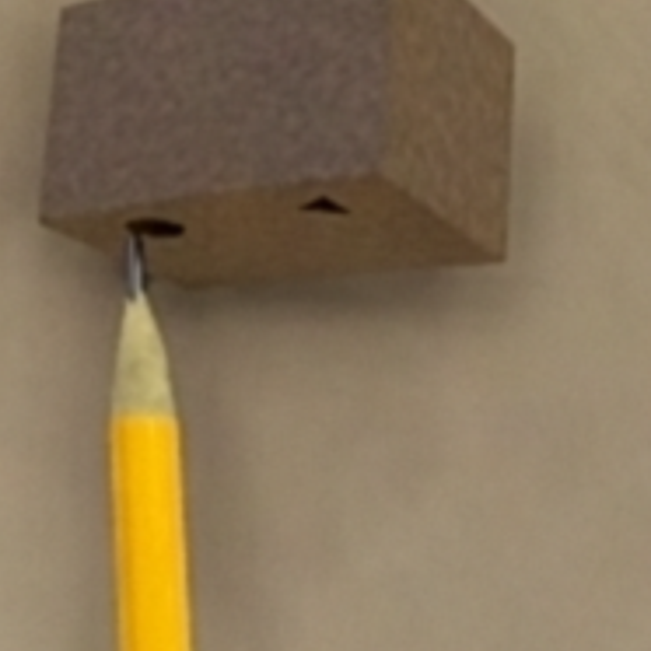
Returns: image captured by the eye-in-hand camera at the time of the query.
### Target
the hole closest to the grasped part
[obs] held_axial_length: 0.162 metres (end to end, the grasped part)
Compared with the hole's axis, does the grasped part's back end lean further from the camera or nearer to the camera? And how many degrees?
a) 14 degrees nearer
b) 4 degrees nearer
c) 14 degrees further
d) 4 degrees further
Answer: a
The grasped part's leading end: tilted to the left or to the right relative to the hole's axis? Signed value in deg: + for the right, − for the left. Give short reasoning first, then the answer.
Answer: Leading end at [134, 233]
30 mm back along its center line: [145, 458]
If it were straight, that would be at [111, 476]
The difference has a component of 31.7 px to the right
At about 8.74 px/mm, that's 31.7 / 8.74 = 3.6 mm
Its back end leans asin(3.6 / 30) = 7° that way, so its leading end points to the left
Final answer: -7
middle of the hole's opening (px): [154, 228]
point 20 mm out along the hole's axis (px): [140, 387]
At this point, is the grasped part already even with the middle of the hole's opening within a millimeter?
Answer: yes
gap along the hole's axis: 0.9 mm
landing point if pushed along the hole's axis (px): [134, 226]
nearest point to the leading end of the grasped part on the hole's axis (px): [154, 235]
